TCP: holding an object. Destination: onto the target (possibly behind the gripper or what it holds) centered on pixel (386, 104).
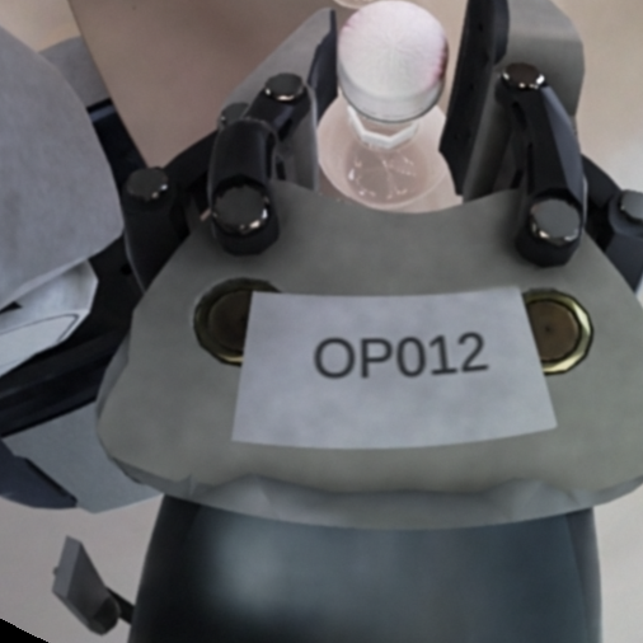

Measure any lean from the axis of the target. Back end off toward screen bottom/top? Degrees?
Toward screen top, 6°
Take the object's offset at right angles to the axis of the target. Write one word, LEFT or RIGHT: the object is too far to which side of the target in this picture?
RIGHT
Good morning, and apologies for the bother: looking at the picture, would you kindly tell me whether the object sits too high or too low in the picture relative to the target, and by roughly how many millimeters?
Too high, by 2.8 mm
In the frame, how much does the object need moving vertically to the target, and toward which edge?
2.8 mm, toward the bottom edge
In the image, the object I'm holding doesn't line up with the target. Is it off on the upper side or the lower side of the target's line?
upper
